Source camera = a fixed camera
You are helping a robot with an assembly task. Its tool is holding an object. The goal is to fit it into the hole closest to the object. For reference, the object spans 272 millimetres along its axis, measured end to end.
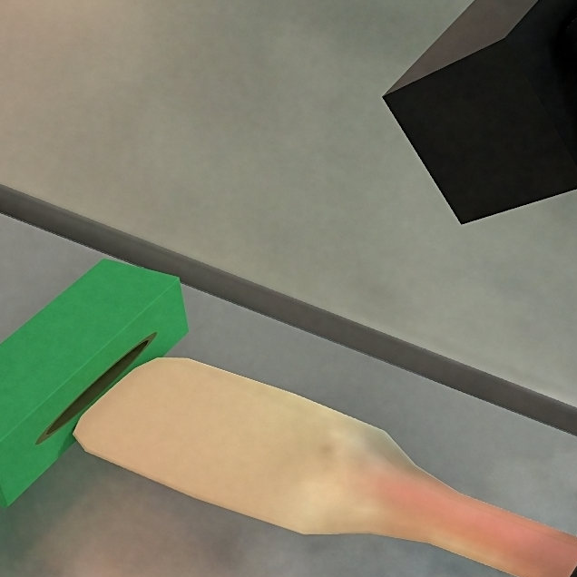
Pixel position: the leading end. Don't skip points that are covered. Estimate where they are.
(109, 391)
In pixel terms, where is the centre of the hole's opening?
(99, 385)
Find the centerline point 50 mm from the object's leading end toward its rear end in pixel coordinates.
(240, 440)
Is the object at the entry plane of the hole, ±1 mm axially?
yes
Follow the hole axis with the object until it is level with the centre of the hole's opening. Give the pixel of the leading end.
(108, 391)
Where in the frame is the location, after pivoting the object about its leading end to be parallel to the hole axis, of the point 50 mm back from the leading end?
(243, 437)
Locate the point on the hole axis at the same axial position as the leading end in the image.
(100, 385)
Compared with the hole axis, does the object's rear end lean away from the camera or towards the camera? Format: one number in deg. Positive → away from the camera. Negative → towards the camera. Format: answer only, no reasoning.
-1
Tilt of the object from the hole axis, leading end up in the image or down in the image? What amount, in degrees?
up, 1°
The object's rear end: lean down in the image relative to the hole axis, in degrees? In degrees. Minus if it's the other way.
1
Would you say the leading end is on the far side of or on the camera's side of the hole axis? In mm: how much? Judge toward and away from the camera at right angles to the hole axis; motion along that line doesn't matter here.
far side, 5.3 mm
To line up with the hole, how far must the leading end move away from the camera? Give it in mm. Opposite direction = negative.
-5.3
